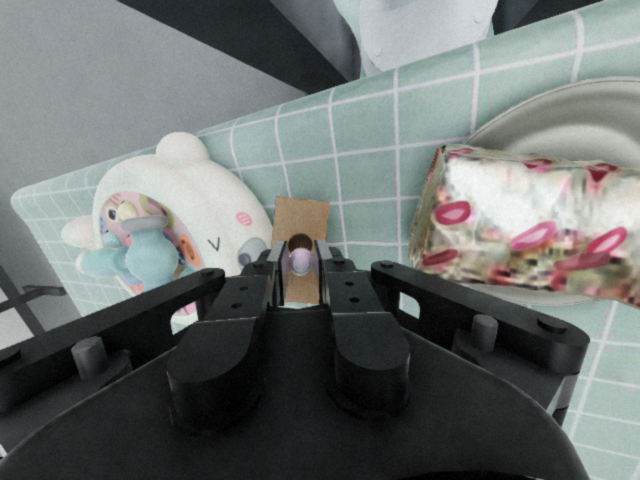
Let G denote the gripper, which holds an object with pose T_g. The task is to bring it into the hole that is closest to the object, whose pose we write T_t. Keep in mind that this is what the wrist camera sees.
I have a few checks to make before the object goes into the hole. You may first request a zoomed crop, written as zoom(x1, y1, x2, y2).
zoom(240, 200, 340, 300)
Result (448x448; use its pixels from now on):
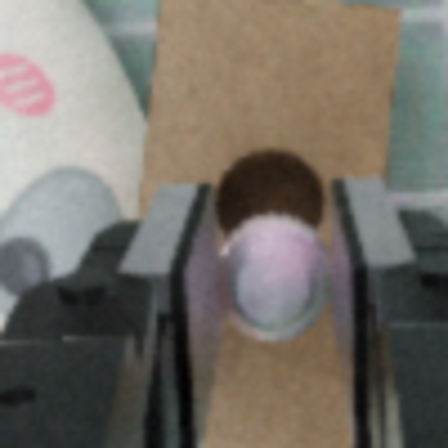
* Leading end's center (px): [273, 268]
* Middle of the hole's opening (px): [270, 208]
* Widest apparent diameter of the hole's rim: 119 px
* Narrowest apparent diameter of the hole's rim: 118 px
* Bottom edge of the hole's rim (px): [270, 267]
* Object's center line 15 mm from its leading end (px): [273, 280]
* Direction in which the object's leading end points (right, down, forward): [-0.08, -0.01, 1.00]
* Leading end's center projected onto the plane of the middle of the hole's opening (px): [273, 257]
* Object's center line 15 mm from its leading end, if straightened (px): [274, 281]
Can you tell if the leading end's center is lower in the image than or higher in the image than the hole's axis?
Lower
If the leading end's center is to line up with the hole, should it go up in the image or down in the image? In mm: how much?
8 mm up
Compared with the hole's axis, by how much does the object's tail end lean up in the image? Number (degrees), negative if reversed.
1
